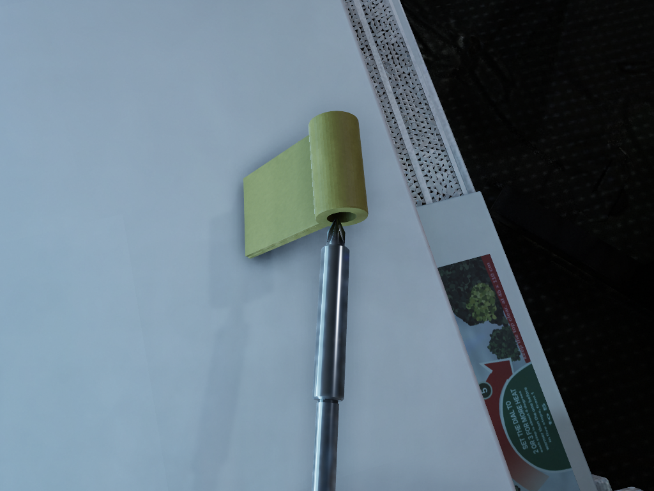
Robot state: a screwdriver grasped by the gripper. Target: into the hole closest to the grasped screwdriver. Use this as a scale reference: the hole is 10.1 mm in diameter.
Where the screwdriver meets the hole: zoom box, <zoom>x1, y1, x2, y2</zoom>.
<zoom>280, 170, 420, 310</zoom>
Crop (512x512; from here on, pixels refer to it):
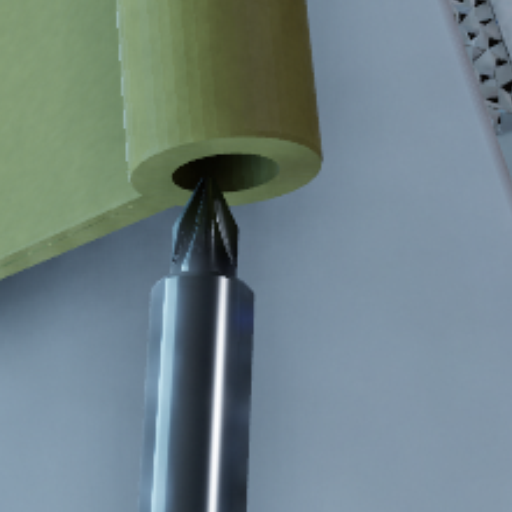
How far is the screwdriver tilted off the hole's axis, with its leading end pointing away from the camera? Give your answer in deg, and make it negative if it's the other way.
+5
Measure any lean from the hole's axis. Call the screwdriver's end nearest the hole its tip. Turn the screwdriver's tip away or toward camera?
toward
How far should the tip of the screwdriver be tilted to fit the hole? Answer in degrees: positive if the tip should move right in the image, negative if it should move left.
-7°
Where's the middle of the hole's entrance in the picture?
[225, 173]
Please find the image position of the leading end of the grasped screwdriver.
[208, 178]
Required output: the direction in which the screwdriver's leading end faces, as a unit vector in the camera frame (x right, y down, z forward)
[0.05, -0.92, 0.38]
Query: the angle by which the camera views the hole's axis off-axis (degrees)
69°
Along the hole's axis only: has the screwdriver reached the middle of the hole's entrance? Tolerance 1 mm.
Yes
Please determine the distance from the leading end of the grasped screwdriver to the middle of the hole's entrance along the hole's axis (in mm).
0 mm
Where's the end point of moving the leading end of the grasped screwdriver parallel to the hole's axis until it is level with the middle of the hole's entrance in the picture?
[208, 176]
